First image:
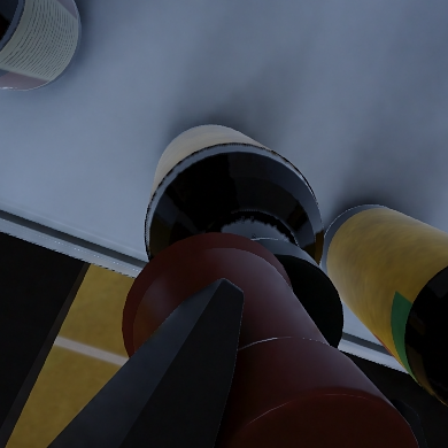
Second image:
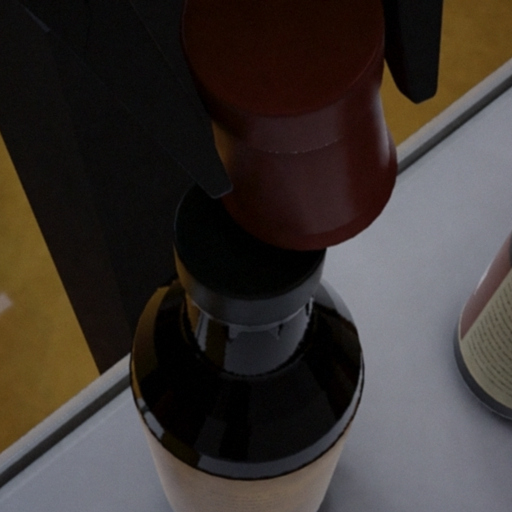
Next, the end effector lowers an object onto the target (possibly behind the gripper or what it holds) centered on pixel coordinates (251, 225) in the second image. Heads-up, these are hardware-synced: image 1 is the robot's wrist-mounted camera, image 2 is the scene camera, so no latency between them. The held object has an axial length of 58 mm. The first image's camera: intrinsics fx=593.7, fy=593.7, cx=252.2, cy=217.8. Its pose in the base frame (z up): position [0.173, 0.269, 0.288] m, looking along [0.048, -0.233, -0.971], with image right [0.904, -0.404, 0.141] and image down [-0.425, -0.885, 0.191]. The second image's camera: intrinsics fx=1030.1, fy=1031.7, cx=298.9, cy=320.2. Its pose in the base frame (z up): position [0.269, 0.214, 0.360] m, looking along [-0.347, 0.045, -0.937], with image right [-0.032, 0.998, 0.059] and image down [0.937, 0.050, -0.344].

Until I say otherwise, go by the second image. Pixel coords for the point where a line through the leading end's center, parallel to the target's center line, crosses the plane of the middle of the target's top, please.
(303, 179)

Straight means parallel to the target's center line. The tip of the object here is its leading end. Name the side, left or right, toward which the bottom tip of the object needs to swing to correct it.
left

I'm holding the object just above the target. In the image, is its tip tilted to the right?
Yes

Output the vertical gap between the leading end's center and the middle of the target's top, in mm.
7.1 mm

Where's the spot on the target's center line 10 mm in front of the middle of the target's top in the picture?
(251, 204)

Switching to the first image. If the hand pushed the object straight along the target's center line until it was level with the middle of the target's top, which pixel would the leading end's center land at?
(209, 308)

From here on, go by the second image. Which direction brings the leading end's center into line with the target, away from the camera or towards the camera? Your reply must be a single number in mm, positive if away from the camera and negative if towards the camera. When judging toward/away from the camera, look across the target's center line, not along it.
-12.2

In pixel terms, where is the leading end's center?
(305, 164)

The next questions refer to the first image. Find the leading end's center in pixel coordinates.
(212, 319)

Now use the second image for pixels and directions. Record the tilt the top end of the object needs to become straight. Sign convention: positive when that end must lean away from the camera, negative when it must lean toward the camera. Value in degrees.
7°

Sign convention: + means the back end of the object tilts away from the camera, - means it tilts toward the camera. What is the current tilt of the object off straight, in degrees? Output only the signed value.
-7

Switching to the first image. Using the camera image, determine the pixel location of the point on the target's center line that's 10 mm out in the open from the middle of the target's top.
(283, 342)

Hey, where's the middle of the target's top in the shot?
(275, 325)

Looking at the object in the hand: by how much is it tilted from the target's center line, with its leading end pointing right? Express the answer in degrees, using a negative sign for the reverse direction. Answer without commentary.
-8

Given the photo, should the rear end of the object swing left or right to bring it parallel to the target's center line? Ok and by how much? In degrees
Left, 8°
